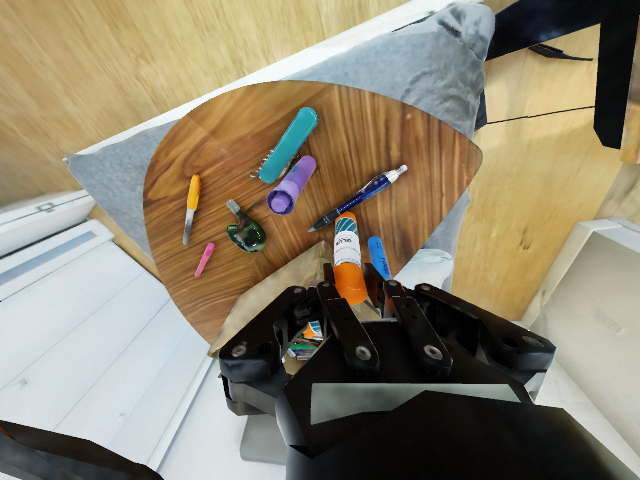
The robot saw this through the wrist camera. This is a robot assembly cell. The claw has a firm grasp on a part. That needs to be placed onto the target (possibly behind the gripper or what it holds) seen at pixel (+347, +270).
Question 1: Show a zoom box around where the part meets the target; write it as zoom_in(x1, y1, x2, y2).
zoom_in(300, 220, 400, 320)
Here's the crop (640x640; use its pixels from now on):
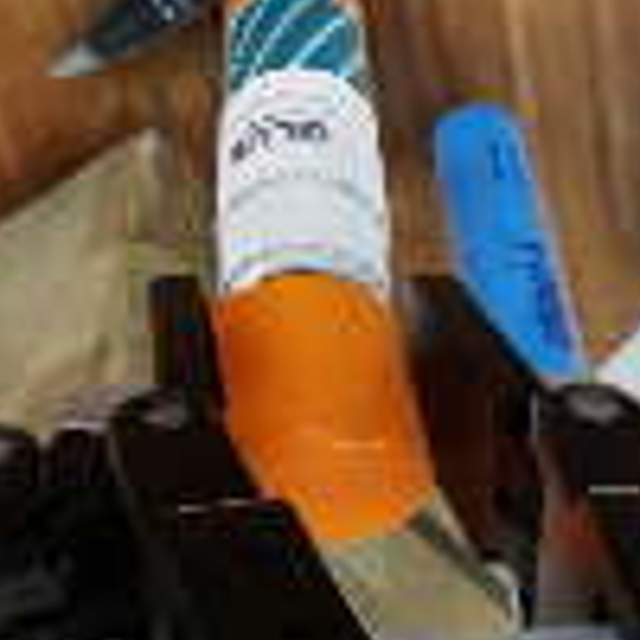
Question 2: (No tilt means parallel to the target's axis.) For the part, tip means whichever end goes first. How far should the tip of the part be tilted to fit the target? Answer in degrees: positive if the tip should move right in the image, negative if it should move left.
+7°
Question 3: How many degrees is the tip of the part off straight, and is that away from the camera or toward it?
10°, toward the camera
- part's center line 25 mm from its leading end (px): (320, 497)
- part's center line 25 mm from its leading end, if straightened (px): (296, 477)
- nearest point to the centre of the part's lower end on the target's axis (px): (307, 344)
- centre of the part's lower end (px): (294, 335)
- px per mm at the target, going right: 7.0
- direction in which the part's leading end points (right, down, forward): [-0.03, -0.68, 0.73]
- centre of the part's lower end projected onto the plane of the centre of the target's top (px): (294, 314)
